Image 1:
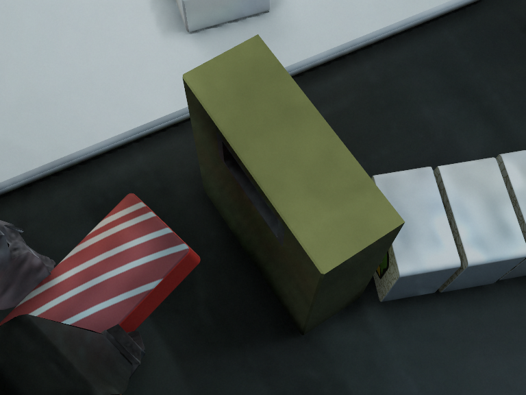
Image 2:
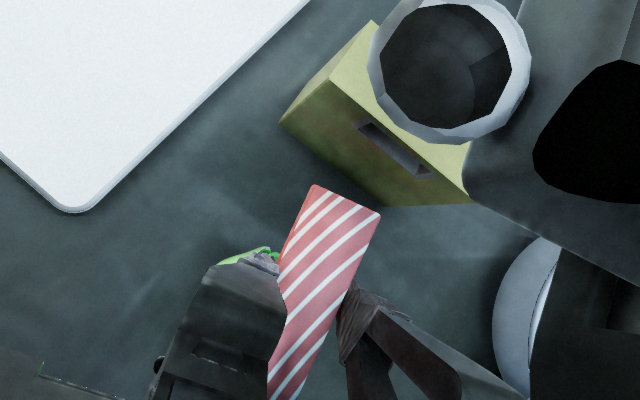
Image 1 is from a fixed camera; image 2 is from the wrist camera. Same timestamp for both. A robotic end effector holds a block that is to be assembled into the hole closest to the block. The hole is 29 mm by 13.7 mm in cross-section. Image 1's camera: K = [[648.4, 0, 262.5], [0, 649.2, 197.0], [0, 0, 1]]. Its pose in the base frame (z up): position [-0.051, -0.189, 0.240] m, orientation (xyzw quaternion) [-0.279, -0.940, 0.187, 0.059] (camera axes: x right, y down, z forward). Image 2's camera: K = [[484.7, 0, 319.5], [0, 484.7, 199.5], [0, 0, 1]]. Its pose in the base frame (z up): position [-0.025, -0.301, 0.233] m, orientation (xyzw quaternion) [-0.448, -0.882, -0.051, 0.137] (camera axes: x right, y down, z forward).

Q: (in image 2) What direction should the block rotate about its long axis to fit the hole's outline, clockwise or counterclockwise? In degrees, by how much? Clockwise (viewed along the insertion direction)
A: 7° clockwise

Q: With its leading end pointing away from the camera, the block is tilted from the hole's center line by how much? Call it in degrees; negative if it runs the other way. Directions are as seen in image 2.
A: -13

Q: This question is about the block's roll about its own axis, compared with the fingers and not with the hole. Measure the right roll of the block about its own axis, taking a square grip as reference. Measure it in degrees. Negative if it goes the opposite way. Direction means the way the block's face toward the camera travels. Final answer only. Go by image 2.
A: -6

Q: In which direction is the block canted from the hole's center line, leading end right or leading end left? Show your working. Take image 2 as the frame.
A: Leading end at (346, 198)
50 mm back along its center line: (288, 324)
If it were straight, that would be at (266, 317)
The difference has a component of 23.3 px right
At about 2.85 px/mm, that's 23.3 / 2.85 = 8.2 mm
Its rear end leans asin(8.2 / 50) = 9° that way, so its leading end points left
Answer: Left
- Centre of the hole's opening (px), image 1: (249, 189)
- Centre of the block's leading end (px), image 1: (166, 225)
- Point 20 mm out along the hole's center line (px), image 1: (189, 225)
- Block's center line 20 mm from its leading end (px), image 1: (116, 277)
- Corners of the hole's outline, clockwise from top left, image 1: (221, 140), (278, 221), (277, 237), (224, 161)
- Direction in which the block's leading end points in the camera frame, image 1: [0.69, -0.72, 0.12]
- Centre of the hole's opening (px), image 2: (393, 150)
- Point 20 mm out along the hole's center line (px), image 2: (364, 193)
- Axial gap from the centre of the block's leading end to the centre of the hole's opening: 25.2 mm
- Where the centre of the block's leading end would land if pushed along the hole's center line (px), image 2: (384, 144)
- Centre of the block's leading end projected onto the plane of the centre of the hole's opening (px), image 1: (242, 180)

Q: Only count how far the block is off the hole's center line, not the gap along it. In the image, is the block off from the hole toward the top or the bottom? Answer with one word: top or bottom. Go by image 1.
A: top

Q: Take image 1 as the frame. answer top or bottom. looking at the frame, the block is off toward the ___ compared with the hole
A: top
